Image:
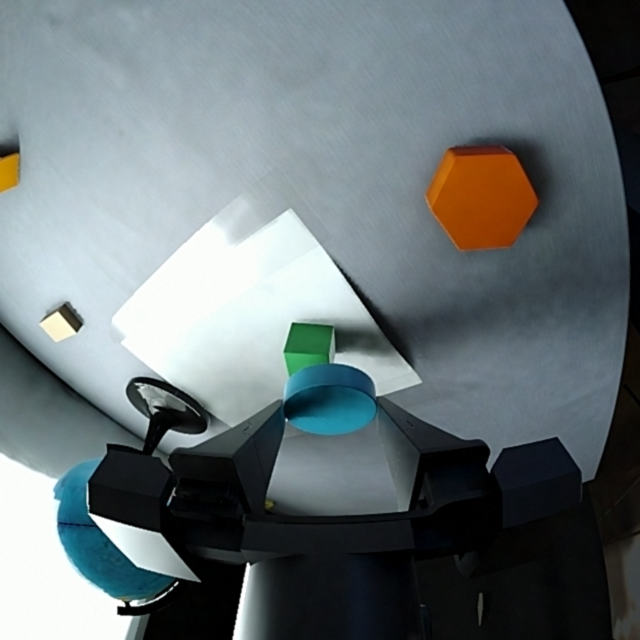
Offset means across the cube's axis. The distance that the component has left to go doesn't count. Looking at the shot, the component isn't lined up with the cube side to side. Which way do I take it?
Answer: Left
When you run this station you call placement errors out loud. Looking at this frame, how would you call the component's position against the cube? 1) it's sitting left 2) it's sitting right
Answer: 2
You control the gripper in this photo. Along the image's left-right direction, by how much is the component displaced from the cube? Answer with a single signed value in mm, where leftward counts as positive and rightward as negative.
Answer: -15.1 mm
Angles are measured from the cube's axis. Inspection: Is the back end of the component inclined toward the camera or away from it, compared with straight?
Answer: The back end is inclined 2° toward the camera.
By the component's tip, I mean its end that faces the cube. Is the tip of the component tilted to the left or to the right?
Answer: The tip is tilted to the left.
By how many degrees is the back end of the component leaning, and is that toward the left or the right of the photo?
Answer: 7°, toward the right.
